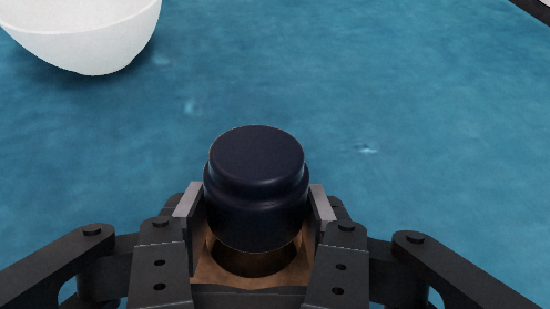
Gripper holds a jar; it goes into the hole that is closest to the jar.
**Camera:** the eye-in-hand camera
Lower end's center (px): [255, 215]
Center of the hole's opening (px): [253, 232]
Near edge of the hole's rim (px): [254, 278]
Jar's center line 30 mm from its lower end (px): [256, 160]
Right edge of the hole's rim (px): [301, 232]
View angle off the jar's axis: 41.9 deg
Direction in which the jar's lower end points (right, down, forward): [-0.02, 0.79, 0.62]
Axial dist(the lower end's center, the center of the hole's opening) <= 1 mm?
No
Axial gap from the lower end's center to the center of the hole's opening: 9.4 mm
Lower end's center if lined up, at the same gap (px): [253, 220]
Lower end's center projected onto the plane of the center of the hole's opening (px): [255, 227]
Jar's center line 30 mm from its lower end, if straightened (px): [255, 167]
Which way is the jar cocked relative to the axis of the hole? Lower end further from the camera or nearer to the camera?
Nearer
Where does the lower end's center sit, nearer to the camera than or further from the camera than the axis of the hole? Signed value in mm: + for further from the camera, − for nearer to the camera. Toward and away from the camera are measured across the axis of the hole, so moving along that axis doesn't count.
2.4
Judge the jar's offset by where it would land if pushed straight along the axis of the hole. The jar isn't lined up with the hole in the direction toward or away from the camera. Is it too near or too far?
Too far
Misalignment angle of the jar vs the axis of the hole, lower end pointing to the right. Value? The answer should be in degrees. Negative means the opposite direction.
-1.1
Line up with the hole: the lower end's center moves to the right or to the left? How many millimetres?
Left, 0.8 mm
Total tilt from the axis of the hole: 7.8 deg
